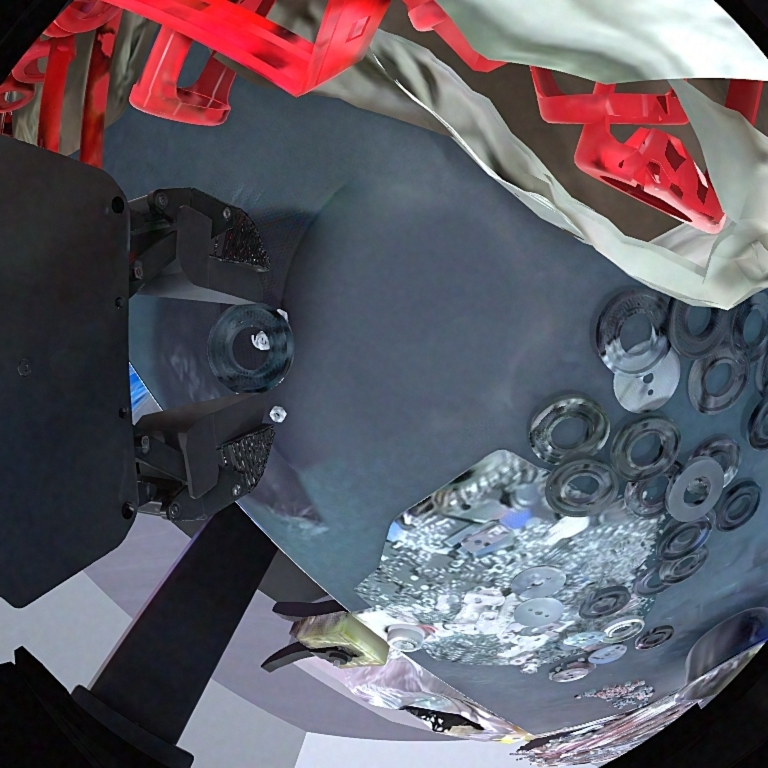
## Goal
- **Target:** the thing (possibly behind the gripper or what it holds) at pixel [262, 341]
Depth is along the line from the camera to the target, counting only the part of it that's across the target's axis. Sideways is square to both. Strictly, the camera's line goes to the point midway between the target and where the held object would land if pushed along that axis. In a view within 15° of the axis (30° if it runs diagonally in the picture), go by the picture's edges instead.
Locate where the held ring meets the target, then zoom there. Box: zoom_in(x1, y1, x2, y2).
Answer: zoom_in(170, 250, 330, 410)
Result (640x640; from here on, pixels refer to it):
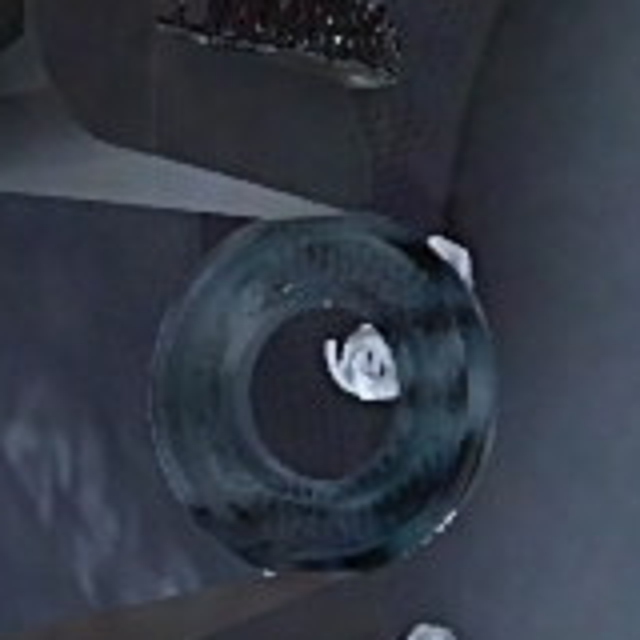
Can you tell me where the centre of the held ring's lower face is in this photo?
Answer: (328, 393)
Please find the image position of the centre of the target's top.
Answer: (368, 367)
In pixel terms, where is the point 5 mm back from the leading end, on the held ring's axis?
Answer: (314, 392)
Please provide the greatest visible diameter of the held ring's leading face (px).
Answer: 360 px
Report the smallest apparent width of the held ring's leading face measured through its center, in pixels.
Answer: 328 px
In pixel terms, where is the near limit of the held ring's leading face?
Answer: (481, 303)
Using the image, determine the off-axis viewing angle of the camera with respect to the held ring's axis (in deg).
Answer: 21°
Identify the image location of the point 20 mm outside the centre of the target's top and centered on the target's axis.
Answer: (294, 419)
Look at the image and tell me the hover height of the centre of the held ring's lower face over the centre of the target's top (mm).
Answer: 11 mm
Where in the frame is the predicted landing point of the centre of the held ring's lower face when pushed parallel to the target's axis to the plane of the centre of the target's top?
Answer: (366, 366)
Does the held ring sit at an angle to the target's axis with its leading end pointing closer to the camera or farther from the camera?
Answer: farther
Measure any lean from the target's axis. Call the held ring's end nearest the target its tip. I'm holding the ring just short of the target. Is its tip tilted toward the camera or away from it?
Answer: Away from the camera.
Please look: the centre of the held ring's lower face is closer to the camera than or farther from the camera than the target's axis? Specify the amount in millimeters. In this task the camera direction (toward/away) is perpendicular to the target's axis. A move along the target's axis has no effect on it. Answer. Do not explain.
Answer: 0 mm
